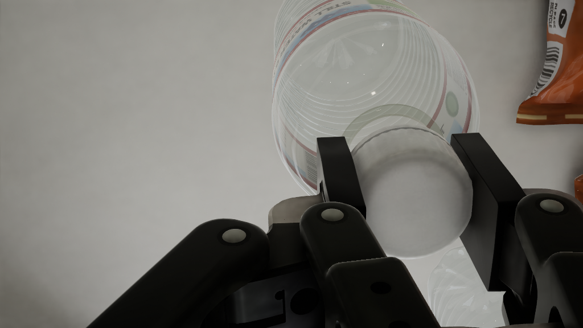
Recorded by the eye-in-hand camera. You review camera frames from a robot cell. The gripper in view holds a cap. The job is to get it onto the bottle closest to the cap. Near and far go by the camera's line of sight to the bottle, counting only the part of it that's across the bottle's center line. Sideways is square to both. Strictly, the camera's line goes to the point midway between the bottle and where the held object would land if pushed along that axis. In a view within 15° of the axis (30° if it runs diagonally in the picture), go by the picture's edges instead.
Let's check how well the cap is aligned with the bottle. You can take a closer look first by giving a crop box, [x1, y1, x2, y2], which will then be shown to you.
[240, 40, 470, 270]
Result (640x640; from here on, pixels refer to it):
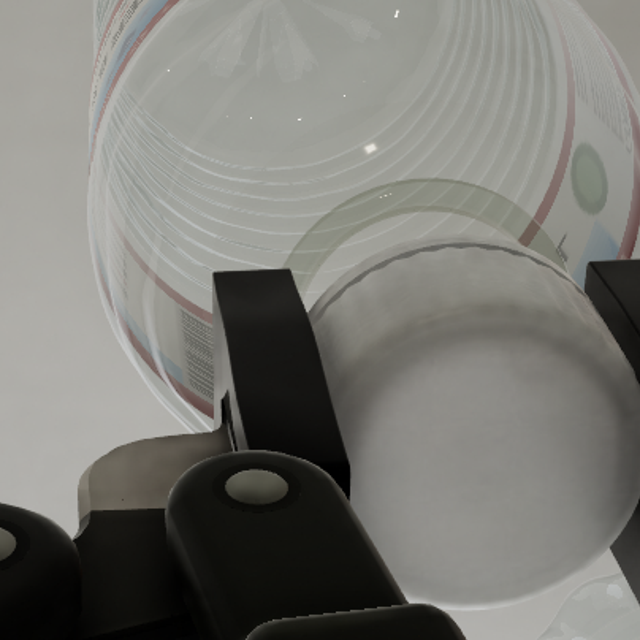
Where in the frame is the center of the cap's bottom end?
[447, 388]
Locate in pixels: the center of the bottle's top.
[422, 331]
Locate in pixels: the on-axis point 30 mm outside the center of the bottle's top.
[481, 464]
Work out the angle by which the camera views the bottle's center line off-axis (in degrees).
23
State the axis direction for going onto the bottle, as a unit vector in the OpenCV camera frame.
[-0.02, -0.37, 0.93]
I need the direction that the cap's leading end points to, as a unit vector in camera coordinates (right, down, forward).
[-0.03, -0.38, 0.92]
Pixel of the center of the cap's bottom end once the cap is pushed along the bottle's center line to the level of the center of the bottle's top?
[414, 315]
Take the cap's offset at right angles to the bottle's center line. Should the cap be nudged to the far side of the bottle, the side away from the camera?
Yes
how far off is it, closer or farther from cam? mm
closer, 2 mm
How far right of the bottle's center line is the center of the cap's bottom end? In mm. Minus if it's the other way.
0
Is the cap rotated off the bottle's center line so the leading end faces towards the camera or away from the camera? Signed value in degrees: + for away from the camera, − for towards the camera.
-1
